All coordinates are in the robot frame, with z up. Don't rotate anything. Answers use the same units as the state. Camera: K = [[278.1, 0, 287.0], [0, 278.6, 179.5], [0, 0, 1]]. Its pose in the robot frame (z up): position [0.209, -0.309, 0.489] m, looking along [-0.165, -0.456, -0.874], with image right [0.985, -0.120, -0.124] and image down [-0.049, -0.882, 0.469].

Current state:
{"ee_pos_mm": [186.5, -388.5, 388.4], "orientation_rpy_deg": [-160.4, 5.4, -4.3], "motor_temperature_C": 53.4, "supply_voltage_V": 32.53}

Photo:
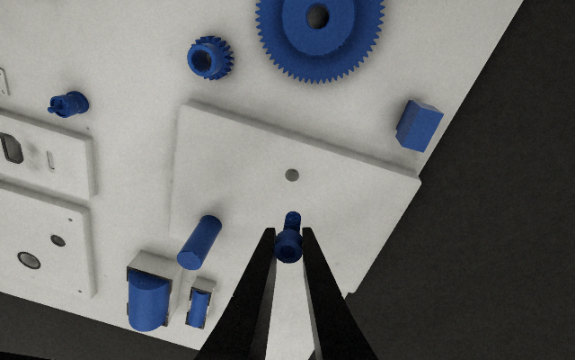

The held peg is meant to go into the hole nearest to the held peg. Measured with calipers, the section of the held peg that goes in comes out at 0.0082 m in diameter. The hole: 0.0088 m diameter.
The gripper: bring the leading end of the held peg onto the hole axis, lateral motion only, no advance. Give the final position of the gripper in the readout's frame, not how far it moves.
[182.6, -381.9, 388.4]
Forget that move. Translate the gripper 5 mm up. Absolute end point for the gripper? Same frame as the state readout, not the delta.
[186.5, -388.5, 393.4]
